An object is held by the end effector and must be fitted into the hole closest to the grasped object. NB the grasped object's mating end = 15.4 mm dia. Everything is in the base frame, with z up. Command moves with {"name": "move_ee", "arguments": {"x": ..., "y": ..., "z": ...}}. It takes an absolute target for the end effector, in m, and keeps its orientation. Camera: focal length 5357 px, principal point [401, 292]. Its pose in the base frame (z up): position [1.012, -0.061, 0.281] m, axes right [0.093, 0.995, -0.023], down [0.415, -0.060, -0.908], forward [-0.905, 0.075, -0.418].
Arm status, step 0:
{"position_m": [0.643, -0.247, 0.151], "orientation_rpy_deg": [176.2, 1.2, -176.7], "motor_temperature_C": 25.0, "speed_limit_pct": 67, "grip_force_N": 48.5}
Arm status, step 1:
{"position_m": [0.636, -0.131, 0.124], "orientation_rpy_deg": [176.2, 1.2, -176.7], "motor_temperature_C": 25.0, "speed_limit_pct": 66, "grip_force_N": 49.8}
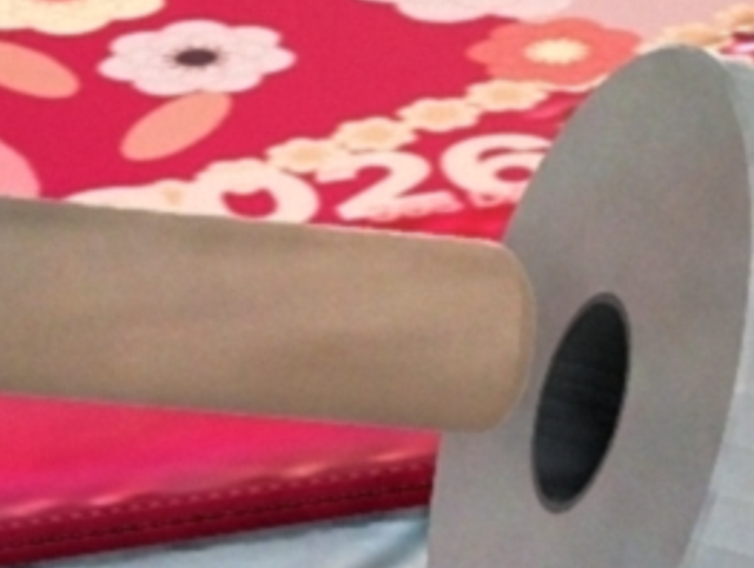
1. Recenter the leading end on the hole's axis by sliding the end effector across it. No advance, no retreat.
{"name": "move_ee", "arguments": {"x": 0.632, "y": -0.134, "z": 0.119}}
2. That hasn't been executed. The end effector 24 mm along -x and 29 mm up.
{"name": "move_ee", "arguments": {"x": 0.612, "y": -0.131, "z": 0.153}}
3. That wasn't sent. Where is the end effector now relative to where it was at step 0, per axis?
[-0.007, 0.116, -0.027]
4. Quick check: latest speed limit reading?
66%
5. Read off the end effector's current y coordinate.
-0.131
